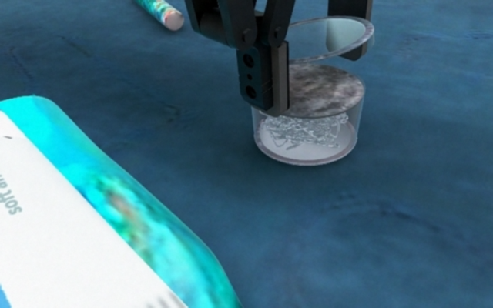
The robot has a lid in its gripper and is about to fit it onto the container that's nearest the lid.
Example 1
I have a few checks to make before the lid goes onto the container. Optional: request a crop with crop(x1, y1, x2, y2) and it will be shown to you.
crop(200, 0, 440, 240)
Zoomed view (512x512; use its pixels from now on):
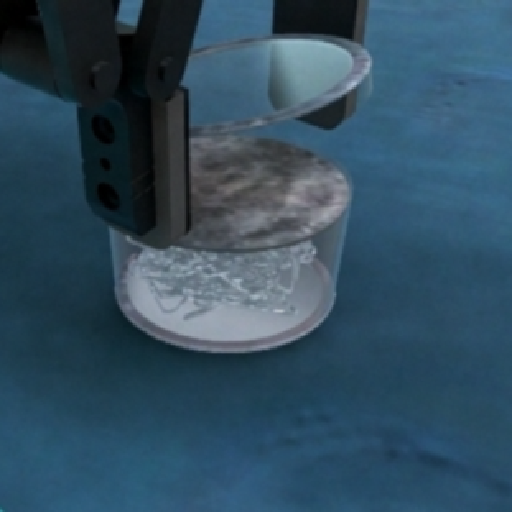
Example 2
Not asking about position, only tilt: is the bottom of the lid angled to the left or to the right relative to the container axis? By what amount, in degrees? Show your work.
Bottom at [237, 104]
10 mm back along its center line: [230, 62]
If it were straight, that would be at [238, 62]
The difference has a component of 8.3 px to the left
At about 4.5 px/mm, that's 8.3 / 4.5 = 1.8 mm
Its tail end leans asin(1.8 / 10) = 10° that way, so its bottom points to the right
=> 10 degrees right
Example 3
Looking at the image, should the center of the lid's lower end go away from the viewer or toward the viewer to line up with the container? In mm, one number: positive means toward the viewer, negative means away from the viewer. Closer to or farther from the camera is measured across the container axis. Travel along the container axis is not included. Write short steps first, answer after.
Bottom at [237, 104], container at [227, 186]
Gap along the axis ≈ 19.4 mm
Pushed straight on, it lands at [233, 179]
Its miss has a component of 7.1 px away from the viewer
Scale that way ≈ 1.97 px/mm
Offset = 7.1 / 1.97 = 3.6 mm
=> 3.6
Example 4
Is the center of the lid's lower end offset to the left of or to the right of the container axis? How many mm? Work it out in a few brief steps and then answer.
Bottom at [237, 104], container at [227, 186]
Gap along the axis ≈ 19.4 mm
Pushed straight on, it lands at [233, 179]
Its miss has a component of 6.4 px to the right
Scale that way ≈ 4.21 px/mm
Offset = 6.4 / 4.21 = 1.5 mm
=> 1.5 mm right
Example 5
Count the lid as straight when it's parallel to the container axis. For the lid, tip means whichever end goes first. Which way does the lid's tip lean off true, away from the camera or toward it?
Toward
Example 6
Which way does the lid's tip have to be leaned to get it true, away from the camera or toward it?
Away
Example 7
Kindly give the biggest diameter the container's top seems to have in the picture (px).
248
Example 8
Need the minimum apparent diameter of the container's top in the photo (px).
117
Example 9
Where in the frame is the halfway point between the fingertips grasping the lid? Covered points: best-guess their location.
[232, 161]
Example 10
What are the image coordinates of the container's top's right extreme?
[353, 189]
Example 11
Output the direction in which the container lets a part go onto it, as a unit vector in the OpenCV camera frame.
[0.04, 0.81, 0.59]
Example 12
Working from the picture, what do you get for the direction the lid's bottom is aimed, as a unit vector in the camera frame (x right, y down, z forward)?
[0.22, 0.84, 0.50]
